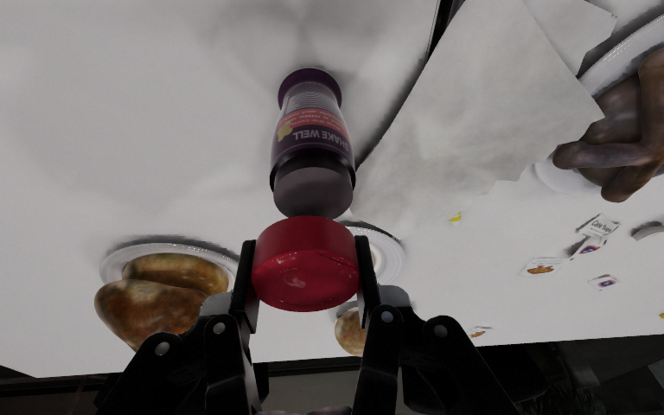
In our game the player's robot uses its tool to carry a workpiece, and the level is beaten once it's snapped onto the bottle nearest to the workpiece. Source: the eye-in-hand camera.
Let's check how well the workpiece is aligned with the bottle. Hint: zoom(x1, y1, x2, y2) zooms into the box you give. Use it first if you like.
zoom(200, 120, 410, 330)
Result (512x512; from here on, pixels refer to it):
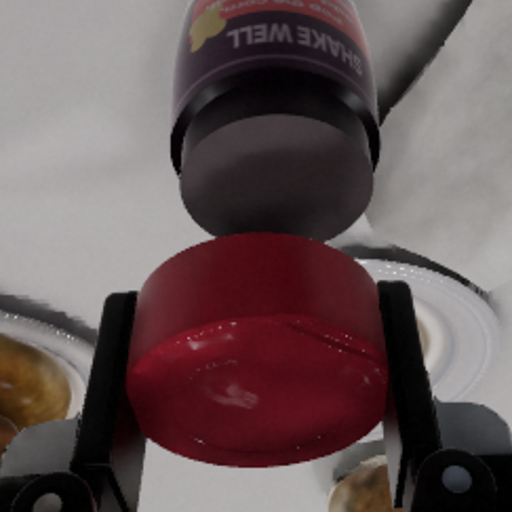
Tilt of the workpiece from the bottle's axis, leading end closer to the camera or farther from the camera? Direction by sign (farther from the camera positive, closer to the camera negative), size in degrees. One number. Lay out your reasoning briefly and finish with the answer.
If it were straight, the workpiece would be seen about 55° from end-on
It's seen about 52° from end-on
Its tail end leans 55 - 52 = 3° closer to the camera, so its leading end points farther from the camera
So: 3
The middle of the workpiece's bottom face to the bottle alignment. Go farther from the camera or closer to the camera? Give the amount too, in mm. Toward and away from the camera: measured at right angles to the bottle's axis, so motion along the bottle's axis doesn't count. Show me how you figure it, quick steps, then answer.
Leading end at [260, 317], bottle at [277, 189]
Gap along the axis ≈ 26.0 mm
Pushed straight on, it lands at [259, 222]
Its miss has a component of 31.8 px farther from the camera
Scale that way ≈ 3.09 px/mm
Offset = 31.8 / 3.09 = 10.3 mm
So: closer, 10.3 mm
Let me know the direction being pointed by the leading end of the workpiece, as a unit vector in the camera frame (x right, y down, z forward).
[-0.07, -0.69, 0.72]
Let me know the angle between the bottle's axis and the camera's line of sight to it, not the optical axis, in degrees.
45°
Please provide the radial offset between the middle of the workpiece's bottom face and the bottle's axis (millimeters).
11.1 mm
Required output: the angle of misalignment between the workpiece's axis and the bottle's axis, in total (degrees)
3°
